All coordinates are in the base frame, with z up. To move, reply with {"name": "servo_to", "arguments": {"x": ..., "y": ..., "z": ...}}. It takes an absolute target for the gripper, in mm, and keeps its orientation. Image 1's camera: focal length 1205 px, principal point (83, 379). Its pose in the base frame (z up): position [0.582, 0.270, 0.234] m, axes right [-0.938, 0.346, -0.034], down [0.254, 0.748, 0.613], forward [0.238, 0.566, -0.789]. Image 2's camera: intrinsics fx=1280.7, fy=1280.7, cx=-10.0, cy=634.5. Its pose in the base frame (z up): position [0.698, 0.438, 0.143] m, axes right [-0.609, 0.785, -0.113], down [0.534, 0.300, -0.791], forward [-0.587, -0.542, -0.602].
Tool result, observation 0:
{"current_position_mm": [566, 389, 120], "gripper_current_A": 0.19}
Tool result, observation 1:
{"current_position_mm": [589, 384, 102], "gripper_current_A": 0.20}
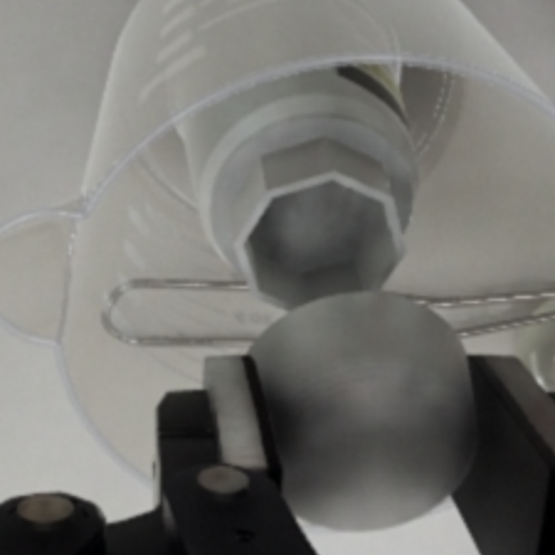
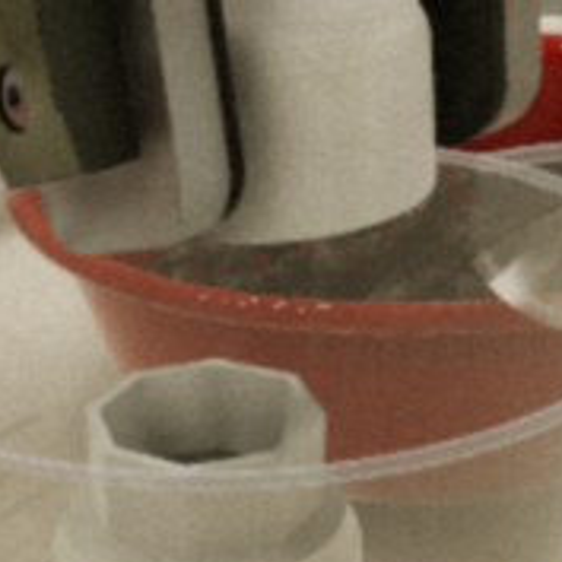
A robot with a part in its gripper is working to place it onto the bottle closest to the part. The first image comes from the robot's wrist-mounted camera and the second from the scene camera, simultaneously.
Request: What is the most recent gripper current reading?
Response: 0.20 A
